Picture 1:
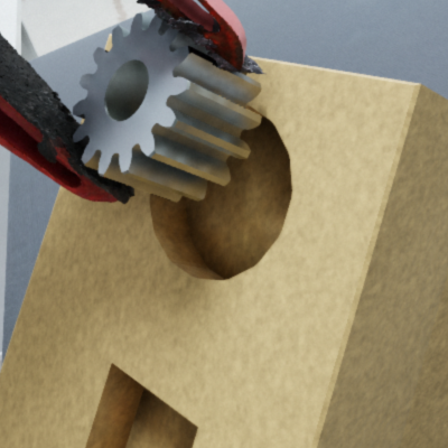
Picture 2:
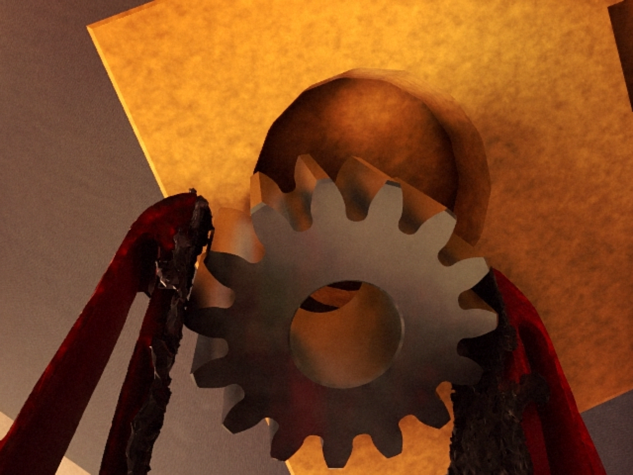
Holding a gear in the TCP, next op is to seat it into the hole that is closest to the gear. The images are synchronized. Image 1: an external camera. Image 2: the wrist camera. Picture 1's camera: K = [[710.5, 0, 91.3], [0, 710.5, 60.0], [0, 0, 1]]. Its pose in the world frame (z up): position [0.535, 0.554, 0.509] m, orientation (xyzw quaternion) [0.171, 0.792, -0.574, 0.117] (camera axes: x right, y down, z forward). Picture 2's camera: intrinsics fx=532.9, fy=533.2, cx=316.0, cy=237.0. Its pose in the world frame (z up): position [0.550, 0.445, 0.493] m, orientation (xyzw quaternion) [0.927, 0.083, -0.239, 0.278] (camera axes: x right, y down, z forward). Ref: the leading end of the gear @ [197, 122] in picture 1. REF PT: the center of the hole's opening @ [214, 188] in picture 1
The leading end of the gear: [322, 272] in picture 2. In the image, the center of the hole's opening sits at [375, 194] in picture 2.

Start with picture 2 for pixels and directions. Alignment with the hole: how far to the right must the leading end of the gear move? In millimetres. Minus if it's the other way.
10.4

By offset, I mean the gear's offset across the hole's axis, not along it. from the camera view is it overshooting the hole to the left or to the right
to the left

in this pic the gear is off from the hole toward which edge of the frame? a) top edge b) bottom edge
b

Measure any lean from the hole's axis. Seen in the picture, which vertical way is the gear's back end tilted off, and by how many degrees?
Down, 6°

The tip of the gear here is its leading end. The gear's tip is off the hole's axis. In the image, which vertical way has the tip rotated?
Up

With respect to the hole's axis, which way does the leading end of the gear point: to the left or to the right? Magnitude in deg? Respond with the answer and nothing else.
1° right

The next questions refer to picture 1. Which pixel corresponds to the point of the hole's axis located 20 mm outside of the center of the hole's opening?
[160, 172]

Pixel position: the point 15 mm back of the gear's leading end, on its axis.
[156, 104]

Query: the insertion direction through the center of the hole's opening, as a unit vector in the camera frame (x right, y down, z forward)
[0.74, 0.29, 0.61]

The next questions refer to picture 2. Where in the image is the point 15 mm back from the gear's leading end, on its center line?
[335, 305]

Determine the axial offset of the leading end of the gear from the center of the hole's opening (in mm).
3.7

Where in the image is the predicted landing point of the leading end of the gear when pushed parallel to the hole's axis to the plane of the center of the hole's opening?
[318, 267]

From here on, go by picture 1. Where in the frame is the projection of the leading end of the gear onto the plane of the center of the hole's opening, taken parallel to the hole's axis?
[206, 125]
